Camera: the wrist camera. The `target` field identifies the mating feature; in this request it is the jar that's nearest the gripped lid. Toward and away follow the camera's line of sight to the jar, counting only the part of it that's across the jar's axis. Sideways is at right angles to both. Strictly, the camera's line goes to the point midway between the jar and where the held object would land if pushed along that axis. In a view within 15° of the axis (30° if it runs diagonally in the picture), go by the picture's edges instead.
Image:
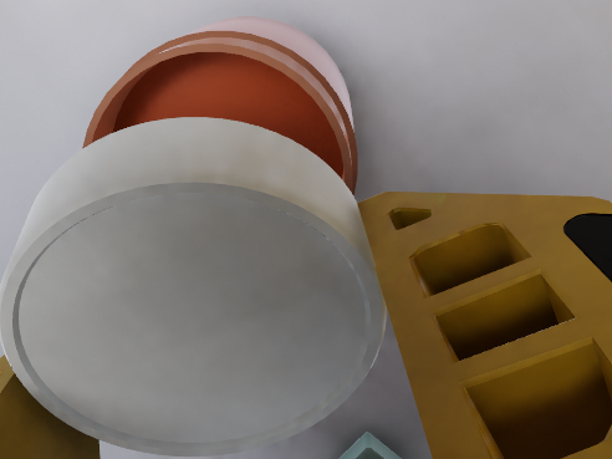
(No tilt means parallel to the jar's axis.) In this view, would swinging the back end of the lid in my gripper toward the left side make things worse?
No
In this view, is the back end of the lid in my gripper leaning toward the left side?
No
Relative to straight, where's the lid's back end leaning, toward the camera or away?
It's leaning away from the camera.
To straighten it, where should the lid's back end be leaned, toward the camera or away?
It should be leaned toward the camera.
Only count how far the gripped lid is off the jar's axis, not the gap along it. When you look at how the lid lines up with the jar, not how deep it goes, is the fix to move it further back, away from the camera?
No
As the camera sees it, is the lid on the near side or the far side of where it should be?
the far side
